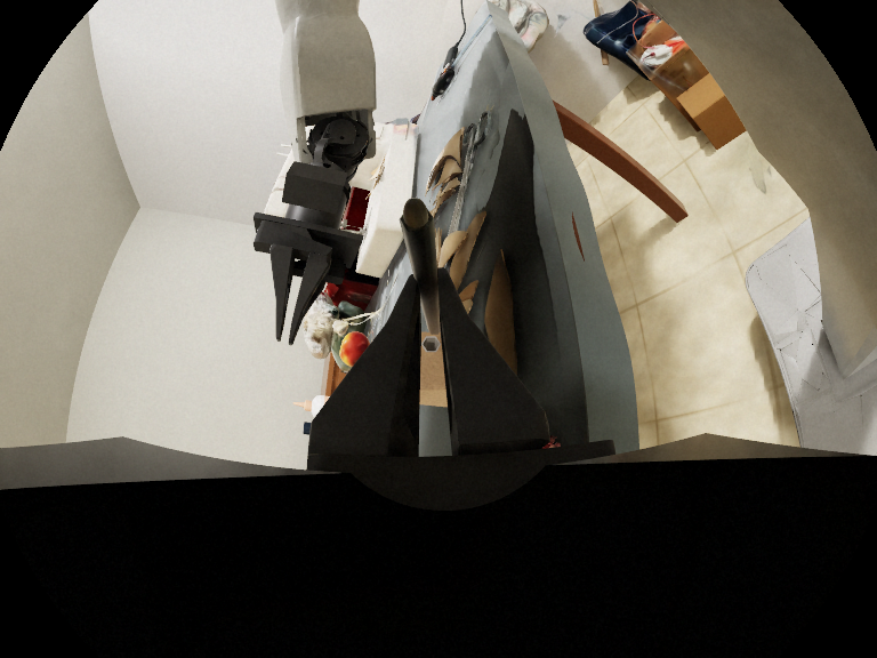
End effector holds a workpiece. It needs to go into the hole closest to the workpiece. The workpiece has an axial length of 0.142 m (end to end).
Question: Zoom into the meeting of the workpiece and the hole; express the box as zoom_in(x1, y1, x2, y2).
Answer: zoom_in(390, 260, 510, 380)
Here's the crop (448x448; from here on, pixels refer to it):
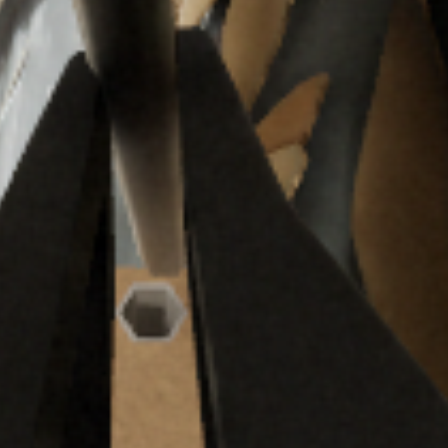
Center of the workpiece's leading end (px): [164, 255]
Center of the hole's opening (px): [151, 312]
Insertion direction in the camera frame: [-0.03, 0.50, 0.87]
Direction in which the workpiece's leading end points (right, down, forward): [0.02, 0.21, 0.98]
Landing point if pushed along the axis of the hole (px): [161, 328]

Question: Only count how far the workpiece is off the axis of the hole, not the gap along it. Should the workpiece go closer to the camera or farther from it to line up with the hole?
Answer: Farther

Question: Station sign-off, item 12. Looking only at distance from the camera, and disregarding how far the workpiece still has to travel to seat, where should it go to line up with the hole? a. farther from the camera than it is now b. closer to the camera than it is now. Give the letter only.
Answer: a

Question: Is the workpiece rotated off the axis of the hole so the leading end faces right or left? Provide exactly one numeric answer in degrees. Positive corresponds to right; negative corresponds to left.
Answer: 3

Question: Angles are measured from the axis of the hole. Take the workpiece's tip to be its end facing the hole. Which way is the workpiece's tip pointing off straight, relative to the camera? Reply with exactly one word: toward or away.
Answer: away

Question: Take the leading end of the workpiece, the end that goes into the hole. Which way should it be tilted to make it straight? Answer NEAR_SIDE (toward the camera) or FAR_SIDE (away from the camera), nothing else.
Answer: NEAR_SIDE

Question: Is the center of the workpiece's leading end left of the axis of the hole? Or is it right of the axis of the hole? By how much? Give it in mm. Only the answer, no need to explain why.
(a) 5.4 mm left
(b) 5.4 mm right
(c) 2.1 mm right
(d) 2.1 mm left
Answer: c

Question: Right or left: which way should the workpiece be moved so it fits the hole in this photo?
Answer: left
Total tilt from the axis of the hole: 18°
